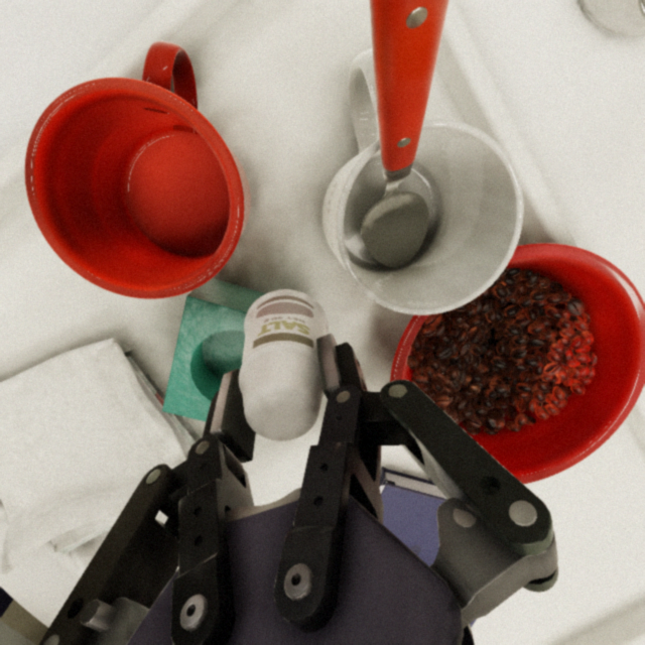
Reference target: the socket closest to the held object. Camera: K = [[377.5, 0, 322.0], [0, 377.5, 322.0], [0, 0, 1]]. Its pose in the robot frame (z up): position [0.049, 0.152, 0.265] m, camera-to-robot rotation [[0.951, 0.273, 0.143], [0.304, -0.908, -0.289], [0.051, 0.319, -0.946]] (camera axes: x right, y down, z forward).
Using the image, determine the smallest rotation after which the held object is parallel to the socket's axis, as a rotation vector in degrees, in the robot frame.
[-9, -3, 0]
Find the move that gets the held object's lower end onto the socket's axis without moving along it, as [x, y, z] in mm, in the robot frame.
[-21.8, -39.0, 0.0]
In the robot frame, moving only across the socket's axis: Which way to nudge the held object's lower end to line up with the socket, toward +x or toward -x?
-x
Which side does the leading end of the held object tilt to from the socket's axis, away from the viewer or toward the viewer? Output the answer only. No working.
toward
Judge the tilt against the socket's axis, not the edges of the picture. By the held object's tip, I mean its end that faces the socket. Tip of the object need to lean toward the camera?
No
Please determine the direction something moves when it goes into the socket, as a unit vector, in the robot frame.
[0.00, 0.00, -1.00]
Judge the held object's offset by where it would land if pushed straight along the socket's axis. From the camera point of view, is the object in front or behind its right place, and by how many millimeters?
In front, 38.8 mm
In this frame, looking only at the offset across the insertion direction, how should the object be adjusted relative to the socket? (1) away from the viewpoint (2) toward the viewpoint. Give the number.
1
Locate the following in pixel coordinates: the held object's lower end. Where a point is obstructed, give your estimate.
[286, 327]
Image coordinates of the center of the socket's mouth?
[234, 370]
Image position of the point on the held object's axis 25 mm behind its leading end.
[285, 352]
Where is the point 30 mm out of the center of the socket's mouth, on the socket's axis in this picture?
[224, 395]
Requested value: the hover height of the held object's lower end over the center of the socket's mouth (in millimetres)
11.4 mm
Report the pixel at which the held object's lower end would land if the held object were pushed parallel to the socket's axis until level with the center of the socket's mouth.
[287, 321]
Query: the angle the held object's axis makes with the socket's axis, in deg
9°
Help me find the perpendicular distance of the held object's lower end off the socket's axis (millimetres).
44.7 mm
